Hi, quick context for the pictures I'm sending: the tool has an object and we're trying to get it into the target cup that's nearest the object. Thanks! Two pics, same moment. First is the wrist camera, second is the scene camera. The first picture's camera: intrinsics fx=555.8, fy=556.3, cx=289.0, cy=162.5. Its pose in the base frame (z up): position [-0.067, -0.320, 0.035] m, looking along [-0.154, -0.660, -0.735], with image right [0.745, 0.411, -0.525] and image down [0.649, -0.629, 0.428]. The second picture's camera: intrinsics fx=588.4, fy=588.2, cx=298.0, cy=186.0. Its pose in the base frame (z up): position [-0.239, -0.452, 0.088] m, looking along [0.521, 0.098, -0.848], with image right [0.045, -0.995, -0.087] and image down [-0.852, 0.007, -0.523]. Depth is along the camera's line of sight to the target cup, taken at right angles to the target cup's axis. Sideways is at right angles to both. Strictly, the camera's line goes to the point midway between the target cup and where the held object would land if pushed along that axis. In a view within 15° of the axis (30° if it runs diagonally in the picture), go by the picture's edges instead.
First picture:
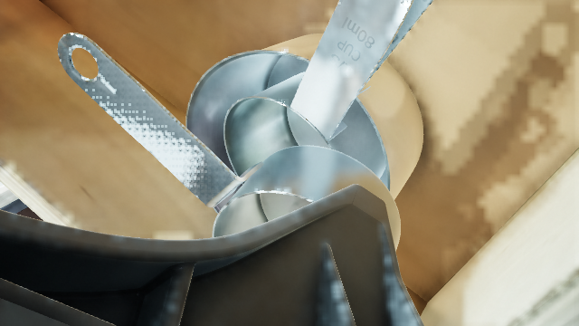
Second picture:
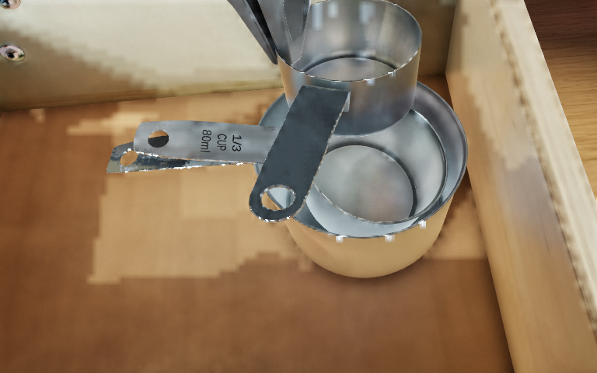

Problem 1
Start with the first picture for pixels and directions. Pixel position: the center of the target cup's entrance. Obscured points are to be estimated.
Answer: (280, 167)

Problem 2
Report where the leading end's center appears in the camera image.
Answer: (324, 208)

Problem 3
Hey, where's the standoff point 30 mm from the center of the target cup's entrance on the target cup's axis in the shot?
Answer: (229, 208)

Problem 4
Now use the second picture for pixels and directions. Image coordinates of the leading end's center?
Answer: (350, 96)

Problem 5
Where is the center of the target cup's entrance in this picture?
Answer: (358, 144)

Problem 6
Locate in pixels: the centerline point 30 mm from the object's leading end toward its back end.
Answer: (350, 34)

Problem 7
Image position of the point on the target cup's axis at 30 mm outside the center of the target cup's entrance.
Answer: (358, 96)

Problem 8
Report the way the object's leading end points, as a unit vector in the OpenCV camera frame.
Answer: [0.07, 0.67, 0.74]

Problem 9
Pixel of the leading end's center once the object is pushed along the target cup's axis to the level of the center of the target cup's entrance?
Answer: (350, 103)

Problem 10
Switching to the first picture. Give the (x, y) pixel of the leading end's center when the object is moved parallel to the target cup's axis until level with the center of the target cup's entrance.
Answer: (330, 202)

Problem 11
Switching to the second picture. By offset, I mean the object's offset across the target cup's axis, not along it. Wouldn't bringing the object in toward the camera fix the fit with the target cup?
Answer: Yes

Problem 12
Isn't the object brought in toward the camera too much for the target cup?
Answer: No

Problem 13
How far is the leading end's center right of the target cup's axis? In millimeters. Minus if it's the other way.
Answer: -3.0

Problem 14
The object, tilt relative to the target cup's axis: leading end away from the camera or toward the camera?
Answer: Toward

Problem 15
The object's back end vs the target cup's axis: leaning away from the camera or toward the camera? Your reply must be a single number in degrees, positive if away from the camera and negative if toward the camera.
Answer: 11
